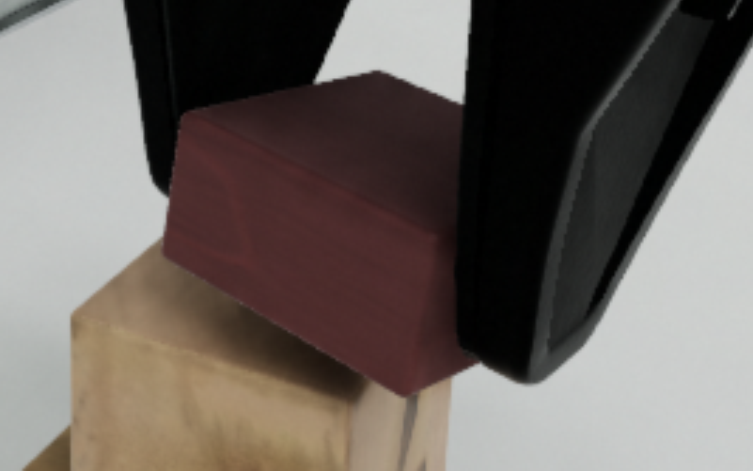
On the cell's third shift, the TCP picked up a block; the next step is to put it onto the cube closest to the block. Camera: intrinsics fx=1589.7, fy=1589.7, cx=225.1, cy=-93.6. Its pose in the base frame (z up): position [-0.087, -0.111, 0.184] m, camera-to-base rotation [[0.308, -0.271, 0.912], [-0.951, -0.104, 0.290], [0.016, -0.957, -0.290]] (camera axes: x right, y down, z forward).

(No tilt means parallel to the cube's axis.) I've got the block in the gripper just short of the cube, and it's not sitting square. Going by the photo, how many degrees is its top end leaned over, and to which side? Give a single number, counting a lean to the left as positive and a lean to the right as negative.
-7°
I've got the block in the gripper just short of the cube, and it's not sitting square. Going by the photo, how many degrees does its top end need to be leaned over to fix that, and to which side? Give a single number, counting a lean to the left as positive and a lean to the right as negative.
7°
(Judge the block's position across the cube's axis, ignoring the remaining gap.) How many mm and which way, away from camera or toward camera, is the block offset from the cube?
7.5 mm toward the camera.
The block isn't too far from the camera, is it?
No, it isn't.
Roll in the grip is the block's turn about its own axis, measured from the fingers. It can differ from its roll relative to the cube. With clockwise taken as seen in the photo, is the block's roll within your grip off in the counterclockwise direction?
No
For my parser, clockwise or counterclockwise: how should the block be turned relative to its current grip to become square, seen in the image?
counterclockwise
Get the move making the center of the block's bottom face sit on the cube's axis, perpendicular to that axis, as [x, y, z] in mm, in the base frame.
[5.0, 11.3, 0.0]
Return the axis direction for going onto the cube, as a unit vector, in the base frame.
[0.00, 0.00, -1.00]
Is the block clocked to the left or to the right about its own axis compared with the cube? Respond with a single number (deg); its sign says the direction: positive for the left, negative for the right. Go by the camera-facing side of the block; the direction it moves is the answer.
16
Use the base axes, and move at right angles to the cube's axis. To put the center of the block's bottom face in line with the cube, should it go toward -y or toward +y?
+y
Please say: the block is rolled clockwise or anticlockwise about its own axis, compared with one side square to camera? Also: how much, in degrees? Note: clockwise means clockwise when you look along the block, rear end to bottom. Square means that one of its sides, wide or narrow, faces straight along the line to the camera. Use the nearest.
clockwise, 34 degrees
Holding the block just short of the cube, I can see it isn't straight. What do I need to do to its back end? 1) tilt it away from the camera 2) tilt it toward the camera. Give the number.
2
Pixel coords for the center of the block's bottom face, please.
(376, 286)
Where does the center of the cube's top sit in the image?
(272, 281)
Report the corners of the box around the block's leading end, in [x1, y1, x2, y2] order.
[155, 196, 593, 404]
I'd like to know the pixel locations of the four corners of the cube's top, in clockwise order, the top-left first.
(64, 311), (212, 187), (466, 253), (349, 401)
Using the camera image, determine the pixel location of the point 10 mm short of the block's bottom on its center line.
(394, 186)
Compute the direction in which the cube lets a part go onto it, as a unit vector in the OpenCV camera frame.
[-0.02, 0.96, 0.29]
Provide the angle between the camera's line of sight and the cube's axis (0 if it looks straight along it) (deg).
60 degrees
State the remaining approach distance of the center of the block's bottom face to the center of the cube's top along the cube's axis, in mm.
4.4 mm
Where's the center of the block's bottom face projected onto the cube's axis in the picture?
(273, 241)
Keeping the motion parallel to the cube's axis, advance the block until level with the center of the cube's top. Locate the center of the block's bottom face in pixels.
(374, 327)
